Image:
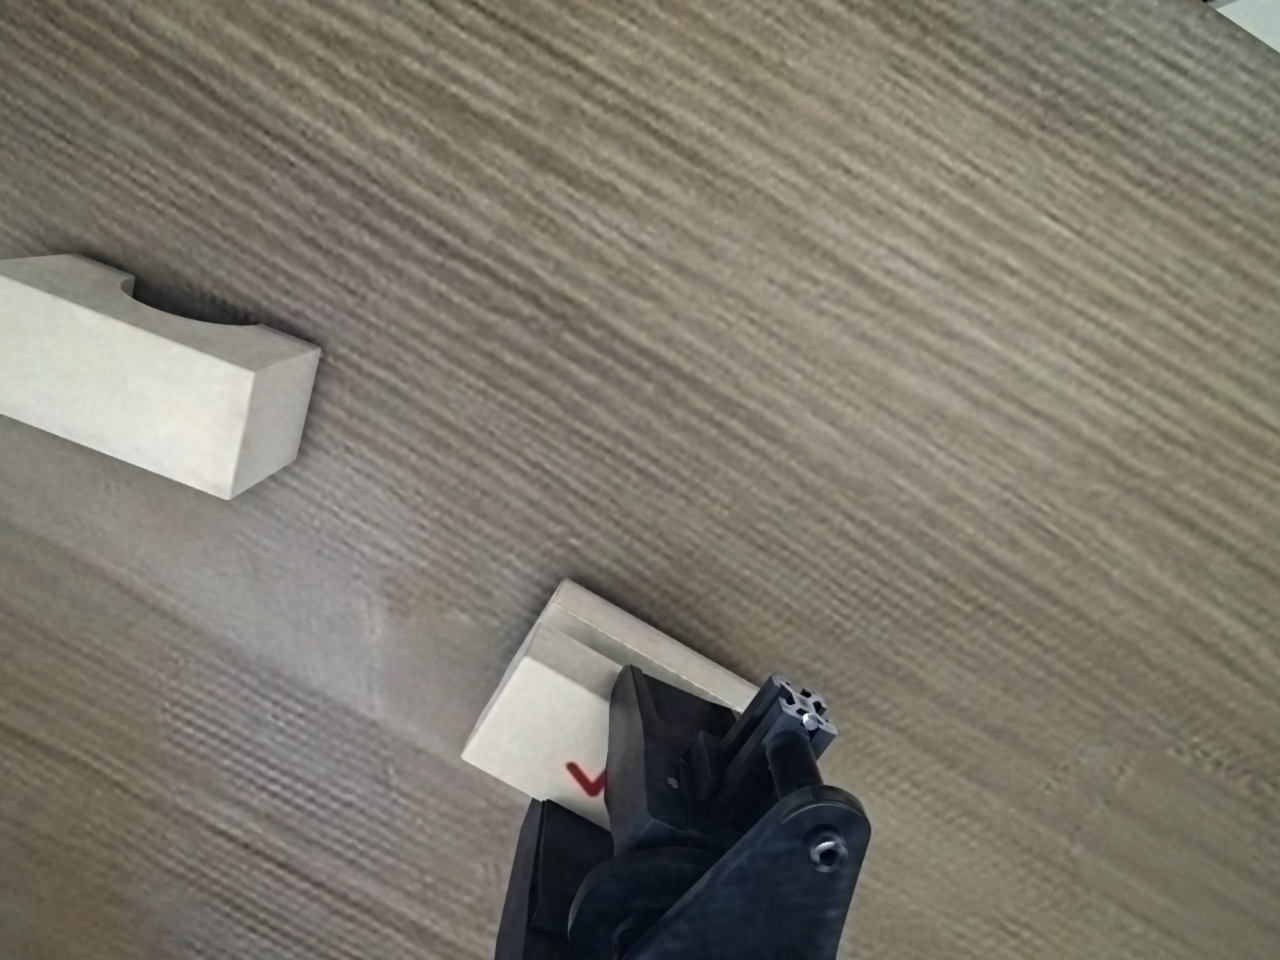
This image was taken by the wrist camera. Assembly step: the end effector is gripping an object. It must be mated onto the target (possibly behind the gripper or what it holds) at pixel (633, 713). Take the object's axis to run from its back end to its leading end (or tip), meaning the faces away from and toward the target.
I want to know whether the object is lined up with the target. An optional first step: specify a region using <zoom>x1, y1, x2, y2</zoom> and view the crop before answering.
<zoom>410, 290, 1000, 880</zoom>
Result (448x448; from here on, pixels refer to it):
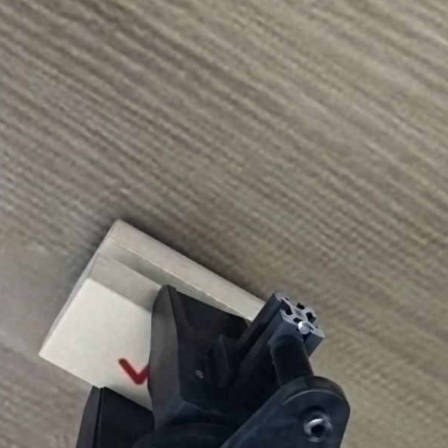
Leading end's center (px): x=165, y=338
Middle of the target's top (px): x=169, y=321
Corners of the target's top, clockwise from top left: x=106, y=235, x=281, y=335, x=229, y=403, x=62, y=308
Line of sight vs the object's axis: 36 degrees
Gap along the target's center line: 13 mm
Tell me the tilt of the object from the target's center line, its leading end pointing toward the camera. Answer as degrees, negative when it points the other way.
1
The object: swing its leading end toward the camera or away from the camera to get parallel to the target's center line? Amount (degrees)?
Away, 1 degree
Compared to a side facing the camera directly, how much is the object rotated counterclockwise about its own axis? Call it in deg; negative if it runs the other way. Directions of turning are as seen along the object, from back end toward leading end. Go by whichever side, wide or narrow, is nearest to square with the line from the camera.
-20
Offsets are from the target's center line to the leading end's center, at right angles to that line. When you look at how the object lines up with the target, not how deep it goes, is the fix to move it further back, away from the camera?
Yes
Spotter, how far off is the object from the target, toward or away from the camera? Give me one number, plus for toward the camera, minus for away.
+3 mm
